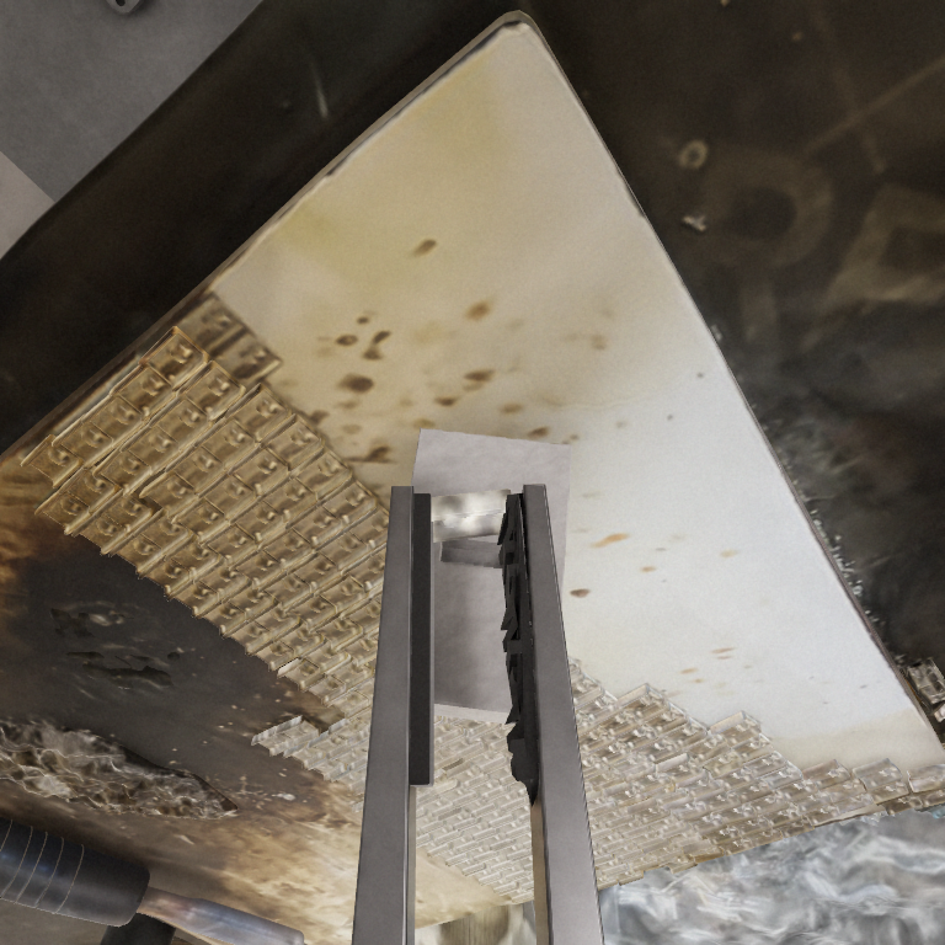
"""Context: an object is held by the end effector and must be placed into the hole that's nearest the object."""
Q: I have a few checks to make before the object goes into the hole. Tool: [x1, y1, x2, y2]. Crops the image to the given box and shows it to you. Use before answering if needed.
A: [380, 460, 560, 640]
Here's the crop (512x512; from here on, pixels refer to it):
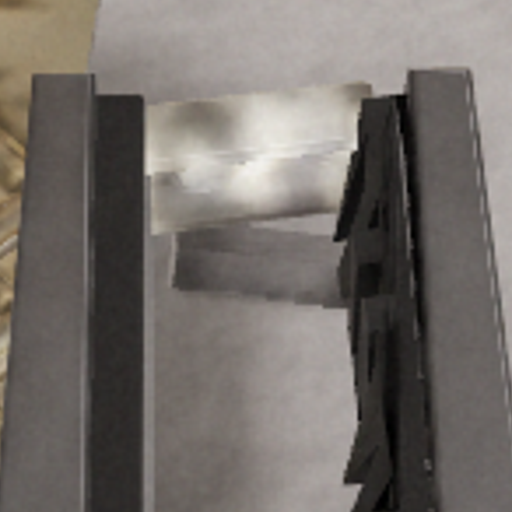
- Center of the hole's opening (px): [273, 264]
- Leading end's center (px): [250, 195]
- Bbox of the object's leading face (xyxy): [132, 150, 369, 240]
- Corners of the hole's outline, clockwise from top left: [176, 217], [380, 241], [372, 312], [165, 287]
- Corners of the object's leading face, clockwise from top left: [132, 177], [358, 150], [369, 212], [139, 240]
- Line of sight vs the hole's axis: 19 degrees
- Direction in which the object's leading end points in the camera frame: [-0.02, 0.42, 0.91]
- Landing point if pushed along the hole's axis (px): [243, 335]
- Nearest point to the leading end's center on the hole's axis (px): [286, 111]
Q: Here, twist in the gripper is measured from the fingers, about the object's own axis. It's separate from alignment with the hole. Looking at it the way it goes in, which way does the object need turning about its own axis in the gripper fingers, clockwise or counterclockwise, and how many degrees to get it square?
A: 6° clockwise
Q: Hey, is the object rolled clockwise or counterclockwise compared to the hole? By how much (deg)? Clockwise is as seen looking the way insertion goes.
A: 14 degrees counterclockwise
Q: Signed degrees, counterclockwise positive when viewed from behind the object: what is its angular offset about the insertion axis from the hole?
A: +14
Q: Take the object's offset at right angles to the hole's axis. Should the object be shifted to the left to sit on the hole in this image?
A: No
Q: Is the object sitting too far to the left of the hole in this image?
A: Yes
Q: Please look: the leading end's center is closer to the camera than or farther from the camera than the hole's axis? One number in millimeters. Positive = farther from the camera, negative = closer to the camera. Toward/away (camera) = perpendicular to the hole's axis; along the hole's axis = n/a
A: -6.4
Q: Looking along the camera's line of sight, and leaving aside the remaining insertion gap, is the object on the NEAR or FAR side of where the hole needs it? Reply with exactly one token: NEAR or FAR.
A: NEAR
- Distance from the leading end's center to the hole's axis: 6.7 mm
